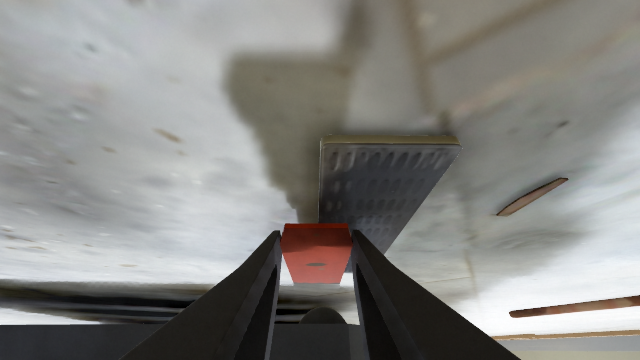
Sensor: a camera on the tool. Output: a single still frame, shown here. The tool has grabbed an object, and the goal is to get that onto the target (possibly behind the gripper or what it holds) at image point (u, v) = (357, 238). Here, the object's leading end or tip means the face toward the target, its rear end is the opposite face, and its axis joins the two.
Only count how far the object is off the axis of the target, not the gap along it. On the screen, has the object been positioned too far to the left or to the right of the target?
It has been positioned too far to the left.
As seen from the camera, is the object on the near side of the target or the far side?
near
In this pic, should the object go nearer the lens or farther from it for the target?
Farther
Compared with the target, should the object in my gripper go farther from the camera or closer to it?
It should go farther from the camera.
